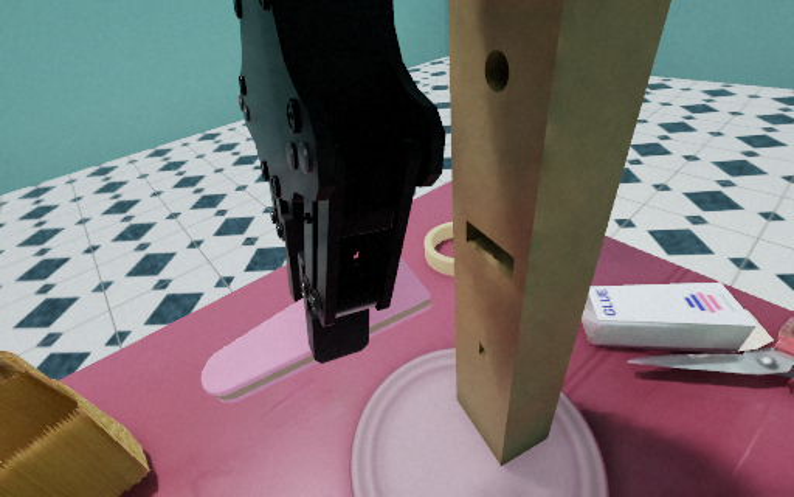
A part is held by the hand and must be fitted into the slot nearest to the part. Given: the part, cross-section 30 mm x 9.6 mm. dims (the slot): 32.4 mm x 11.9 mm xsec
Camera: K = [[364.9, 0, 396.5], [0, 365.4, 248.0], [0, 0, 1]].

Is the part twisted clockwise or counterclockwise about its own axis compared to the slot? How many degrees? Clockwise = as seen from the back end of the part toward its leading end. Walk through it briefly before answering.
Across its leading end, its midline runs from (392, 249) to (431, 301)
Matched to the slot, that would run from (394, 254) to (431, 296)
So it's rolled about 10° clockwise
So: 10° clockwise
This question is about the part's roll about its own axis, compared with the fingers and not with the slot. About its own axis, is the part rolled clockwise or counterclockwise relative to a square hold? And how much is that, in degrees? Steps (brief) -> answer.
Across its leading end, its midline runs from (392, 249) to (431, 301)
Square in the fingers, that would run from (394, 256) to (430, 294)
So it's rolled about 14° clockwise
So: 14° clockwise
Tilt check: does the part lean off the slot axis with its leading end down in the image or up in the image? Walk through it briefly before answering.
Leading end at (411, 273)
50 mm back along its center line: (291, 339)
If it were straight, that would be at (283, 324)
The difference has a component of 16.8 px down in the image
At about 2.85 px/mm, that's 16.8 / 2.85 = 5.9 mm
Its back end leans asin(5.9 / 50) = 7° that way, so its leading end points up in the image
So: Up
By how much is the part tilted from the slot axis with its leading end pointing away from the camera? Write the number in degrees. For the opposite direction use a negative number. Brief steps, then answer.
If it were straight, the part would be seen about 73° from end-on
It's seen about 77° from end-on
Its back end leans 77 - 73 = 4° away from the camera, so its leading end points towards the camera
So: -4
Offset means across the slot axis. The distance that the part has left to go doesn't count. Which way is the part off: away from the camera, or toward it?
toward
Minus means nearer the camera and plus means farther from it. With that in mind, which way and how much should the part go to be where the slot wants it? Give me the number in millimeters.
+2.3 mm
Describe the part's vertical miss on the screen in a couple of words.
Too far up
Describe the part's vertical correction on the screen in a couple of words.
Move it down
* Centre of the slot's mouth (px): (487, 249)
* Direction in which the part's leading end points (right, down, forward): [0.87, -0.45, 0.22]
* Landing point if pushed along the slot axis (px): (488, 243)
